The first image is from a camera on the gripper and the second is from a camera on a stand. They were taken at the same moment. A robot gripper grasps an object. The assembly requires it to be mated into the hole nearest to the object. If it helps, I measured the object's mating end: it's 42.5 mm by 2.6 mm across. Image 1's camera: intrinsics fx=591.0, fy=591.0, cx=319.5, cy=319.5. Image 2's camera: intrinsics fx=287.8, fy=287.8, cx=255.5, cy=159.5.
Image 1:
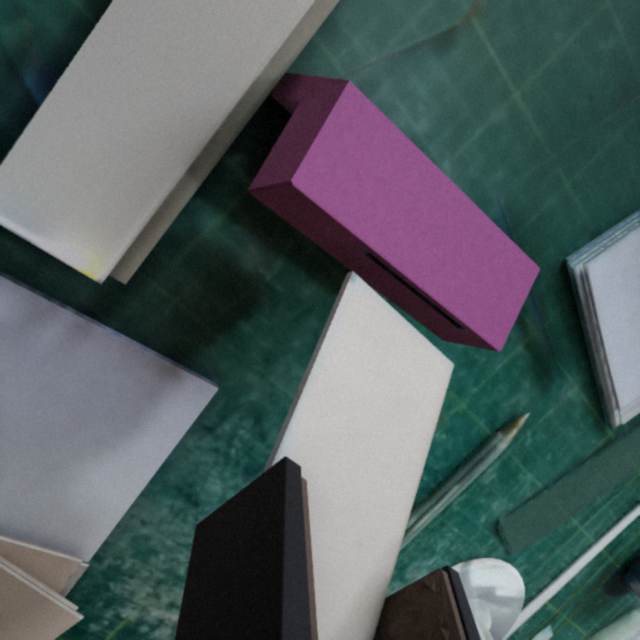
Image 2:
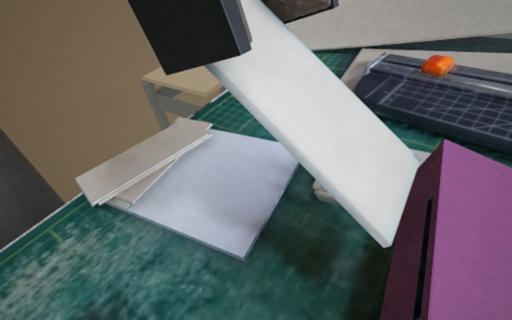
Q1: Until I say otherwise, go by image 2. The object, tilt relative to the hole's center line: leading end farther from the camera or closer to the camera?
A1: Farther
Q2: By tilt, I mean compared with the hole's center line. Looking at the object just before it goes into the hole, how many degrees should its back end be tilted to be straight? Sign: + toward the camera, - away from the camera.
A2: -10°
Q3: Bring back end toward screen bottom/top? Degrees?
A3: Toward screen bottom, 18°
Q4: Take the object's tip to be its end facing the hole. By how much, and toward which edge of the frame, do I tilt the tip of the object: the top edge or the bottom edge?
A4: 18° toward the top edge
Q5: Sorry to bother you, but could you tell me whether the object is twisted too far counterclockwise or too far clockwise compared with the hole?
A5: Counterclockwise
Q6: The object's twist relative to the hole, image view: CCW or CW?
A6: CCW
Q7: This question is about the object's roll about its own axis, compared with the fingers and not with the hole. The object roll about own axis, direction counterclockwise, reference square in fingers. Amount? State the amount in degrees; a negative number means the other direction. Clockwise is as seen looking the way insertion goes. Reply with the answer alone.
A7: 1
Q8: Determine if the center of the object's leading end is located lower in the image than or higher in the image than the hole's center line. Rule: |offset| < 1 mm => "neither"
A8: Higher
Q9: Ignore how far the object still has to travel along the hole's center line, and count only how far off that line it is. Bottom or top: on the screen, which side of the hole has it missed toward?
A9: top
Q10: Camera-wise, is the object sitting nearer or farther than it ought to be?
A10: nearer
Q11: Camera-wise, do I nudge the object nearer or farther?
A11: farther
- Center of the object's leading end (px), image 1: (403,319)
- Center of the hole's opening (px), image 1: (416,292)
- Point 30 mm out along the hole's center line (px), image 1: (370,382)
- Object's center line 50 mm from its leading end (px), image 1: (343,490)
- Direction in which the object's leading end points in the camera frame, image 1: [0.35, -0.79, 0.50]
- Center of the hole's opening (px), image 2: (424,249)
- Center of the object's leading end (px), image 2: (406,198)
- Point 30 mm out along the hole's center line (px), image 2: (331,200)
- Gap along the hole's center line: 11.6 mm
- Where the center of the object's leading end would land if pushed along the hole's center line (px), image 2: (445,217)
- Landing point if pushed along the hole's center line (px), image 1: (422,282)
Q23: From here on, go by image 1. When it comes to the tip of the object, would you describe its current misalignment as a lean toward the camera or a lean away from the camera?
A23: Away
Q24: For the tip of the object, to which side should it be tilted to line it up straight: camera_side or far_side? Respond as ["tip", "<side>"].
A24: ["tip", "camera_side"]
